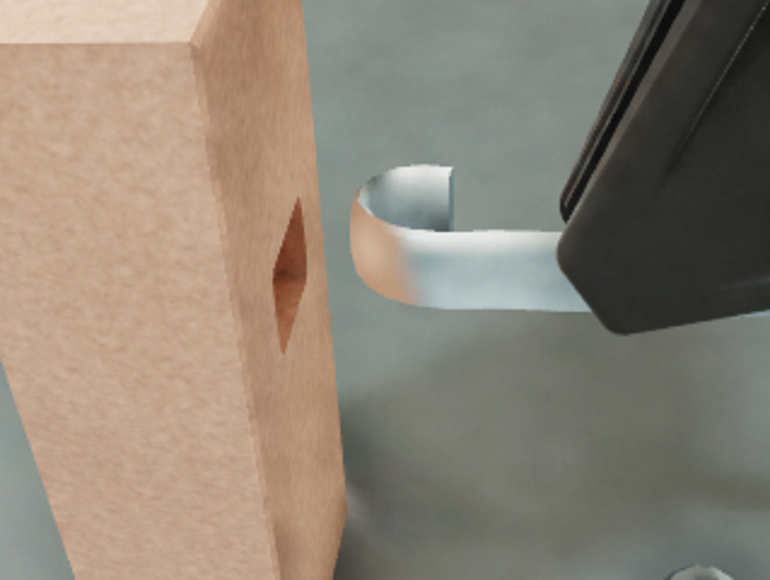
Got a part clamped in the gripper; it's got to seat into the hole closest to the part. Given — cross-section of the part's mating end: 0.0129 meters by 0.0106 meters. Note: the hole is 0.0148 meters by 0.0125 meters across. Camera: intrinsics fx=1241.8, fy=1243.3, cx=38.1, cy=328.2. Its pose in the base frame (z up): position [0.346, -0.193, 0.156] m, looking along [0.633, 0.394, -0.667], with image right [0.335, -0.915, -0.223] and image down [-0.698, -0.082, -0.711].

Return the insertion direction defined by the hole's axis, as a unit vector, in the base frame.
[0.00, 1.00, 0.00]

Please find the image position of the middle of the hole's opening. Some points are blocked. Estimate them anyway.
[291, 275]

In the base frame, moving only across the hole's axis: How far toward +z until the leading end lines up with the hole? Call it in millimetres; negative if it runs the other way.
-3.4

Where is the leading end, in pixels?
[352, 231]

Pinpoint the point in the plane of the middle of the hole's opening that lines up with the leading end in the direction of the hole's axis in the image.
[295, 228]

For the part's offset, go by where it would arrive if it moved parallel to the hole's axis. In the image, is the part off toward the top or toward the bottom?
Top

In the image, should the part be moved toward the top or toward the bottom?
Bottom

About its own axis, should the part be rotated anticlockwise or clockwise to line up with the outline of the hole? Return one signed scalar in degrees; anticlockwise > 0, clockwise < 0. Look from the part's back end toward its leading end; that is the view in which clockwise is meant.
-1

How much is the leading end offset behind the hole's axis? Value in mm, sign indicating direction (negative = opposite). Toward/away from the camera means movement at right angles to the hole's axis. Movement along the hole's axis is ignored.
+0.7

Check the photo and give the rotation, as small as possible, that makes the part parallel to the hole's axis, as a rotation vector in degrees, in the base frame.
[0, 0, -1]

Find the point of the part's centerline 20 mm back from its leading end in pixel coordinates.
[550, 238]
